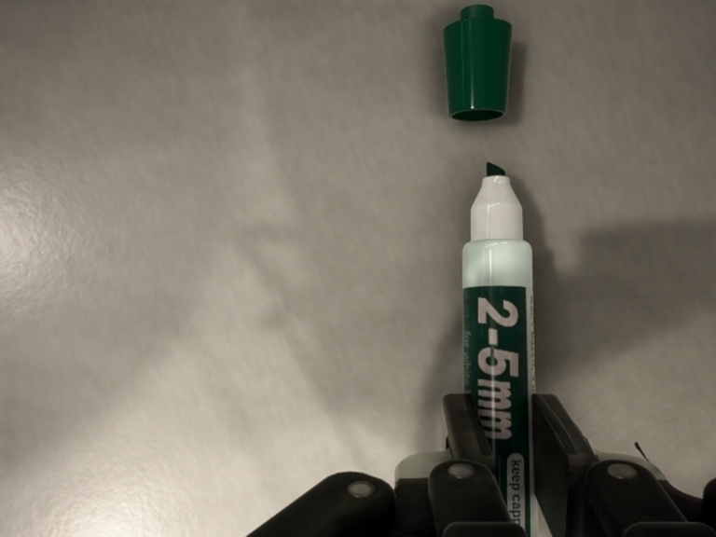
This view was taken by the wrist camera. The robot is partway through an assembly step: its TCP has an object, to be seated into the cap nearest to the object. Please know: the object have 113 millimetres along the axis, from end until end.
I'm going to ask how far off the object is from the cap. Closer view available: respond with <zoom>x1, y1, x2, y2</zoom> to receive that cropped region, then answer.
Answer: <zoom>350, 50, 610, 310</zoom>
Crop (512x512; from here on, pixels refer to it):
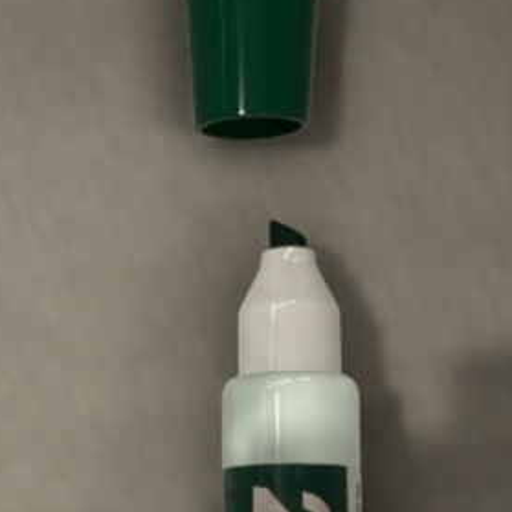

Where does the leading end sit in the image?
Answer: (280, 219)

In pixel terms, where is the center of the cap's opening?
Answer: (251, 128)

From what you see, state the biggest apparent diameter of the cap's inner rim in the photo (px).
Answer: 100

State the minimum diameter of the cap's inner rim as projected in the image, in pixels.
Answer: 21

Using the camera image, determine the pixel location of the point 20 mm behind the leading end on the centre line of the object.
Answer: (282, 368)

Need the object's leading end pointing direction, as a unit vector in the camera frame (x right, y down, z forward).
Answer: [0.01, -0.99, 0.13]

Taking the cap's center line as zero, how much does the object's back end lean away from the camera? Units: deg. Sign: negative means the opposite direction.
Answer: -7.5

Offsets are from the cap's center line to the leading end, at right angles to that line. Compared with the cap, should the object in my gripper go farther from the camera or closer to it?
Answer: It should go farther from the camera.

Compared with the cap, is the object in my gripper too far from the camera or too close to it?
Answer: It's too close to the camera.
